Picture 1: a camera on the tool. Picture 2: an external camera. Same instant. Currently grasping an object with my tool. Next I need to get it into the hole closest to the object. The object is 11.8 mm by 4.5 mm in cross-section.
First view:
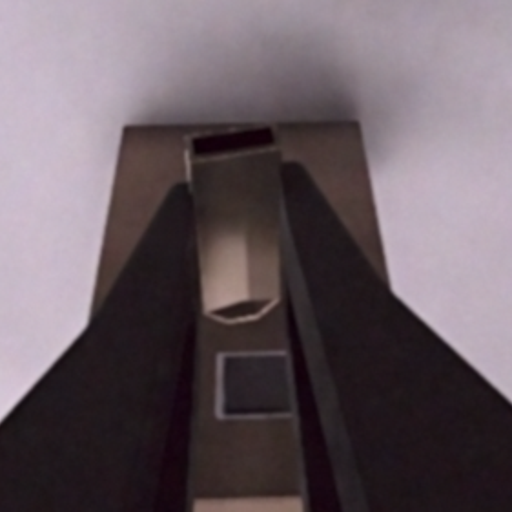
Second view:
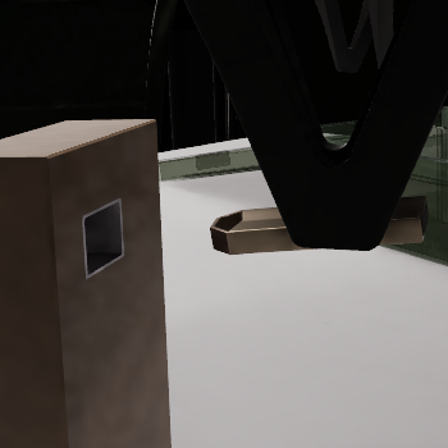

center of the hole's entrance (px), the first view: [275, 383]
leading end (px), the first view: [240, 308]
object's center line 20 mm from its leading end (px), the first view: [237, 227]
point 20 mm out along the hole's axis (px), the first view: [276, 306]
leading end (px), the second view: [214, 233]
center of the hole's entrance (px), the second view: [104, 237]
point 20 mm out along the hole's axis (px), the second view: [208, 239]
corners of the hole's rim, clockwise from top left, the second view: [84, 218], [119, 201], [122, 254], [87, 275]
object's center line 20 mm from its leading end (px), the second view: [323, 225]
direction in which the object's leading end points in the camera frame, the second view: [-0.93, 0.05, 0.35]
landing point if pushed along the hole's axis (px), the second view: [114, 231]
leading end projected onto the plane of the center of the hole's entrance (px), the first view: [242, 384]

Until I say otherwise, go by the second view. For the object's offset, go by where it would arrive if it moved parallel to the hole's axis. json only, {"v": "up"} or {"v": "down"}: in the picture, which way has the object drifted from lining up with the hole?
{"v": "up"}

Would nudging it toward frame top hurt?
Yes

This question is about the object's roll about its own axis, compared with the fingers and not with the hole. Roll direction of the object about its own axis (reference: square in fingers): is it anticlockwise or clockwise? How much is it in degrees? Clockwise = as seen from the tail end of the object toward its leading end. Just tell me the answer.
8° anticlockwise

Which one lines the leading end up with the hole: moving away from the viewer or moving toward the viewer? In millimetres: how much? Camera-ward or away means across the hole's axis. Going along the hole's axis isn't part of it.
5 mm toward

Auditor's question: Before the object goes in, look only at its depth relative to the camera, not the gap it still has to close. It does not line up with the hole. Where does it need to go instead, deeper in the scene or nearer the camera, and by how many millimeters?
Nearer the camera, 5 mm

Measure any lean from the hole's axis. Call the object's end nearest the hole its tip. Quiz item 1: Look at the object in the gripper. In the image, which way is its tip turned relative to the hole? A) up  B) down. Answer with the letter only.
B

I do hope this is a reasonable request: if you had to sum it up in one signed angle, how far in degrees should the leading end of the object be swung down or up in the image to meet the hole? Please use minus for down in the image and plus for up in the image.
+5°

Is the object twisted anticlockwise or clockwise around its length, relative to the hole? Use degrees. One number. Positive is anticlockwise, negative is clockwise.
9

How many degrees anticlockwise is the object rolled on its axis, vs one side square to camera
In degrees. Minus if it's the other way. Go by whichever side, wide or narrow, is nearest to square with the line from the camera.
20

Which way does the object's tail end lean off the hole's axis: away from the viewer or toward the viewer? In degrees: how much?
0°
